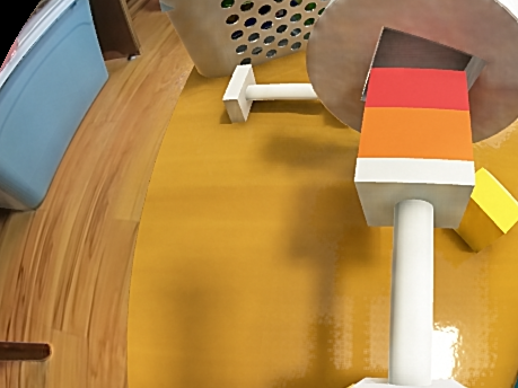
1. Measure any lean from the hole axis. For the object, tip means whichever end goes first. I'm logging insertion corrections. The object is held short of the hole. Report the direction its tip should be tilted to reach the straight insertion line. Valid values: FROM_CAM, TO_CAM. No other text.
FROM_CAM
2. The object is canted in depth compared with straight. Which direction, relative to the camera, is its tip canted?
Toward the camera
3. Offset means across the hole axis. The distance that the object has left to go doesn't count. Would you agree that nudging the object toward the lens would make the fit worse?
No
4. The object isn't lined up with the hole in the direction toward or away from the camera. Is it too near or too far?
Too far
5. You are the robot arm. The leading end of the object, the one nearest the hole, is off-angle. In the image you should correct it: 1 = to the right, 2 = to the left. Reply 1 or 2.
1
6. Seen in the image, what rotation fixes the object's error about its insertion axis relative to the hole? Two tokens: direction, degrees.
clockwise 16
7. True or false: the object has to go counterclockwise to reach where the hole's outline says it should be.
False.
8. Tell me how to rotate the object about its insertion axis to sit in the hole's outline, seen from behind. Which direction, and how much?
Clockwise, 16 degrees
